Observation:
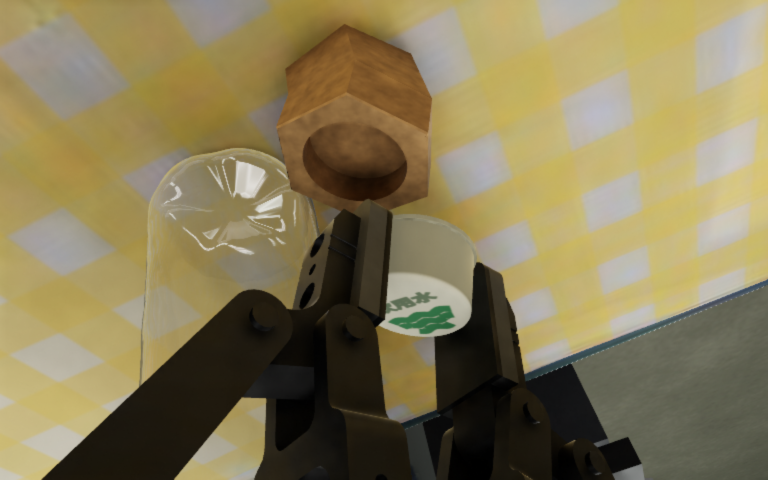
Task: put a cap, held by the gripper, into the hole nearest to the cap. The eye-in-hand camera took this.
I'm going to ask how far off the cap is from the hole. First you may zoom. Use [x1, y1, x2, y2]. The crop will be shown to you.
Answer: [230, 30, 610, 410]
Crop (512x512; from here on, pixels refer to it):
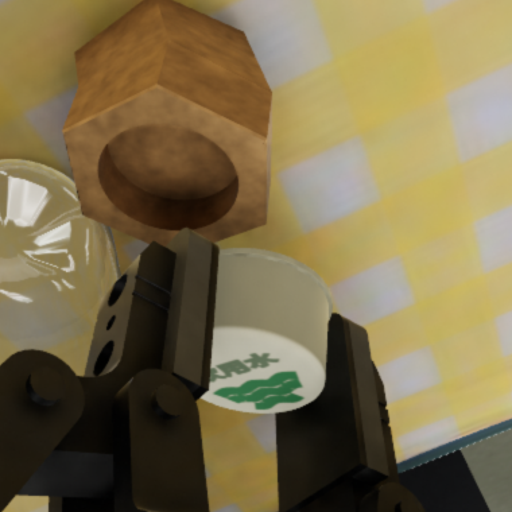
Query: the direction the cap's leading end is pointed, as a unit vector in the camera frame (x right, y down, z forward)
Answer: [0.16, -0.80, 0.58]
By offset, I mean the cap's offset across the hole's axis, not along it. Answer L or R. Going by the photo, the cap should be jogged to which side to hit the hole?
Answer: L
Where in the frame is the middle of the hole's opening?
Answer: (167, 180)
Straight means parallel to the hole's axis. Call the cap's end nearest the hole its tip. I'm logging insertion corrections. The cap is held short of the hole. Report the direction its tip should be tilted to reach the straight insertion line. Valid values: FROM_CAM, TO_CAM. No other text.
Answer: FROM_CAM
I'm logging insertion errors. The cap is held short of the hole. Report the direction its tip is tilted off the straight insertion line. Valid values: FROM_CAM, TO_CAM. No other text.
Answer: TO_CAM
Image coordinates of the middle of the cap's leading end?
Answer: (254, 297)
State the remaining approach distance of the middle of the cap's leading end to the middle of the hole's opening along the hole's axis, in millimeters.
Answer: 31 mm
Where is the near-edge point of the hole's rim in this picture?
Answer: (173, 125)
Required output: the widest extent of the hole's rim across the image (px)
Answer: 143
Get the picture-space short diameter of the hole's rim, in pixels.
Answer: 104
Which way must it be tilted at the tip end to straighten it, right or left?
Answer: left
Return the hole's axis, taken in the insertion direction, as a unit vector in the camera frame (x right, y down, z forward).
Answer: [0.12, -0.76, 0.64]
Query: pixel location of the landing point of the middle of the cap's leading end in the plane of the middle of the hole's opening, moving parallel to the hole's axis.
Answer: (265, 191)
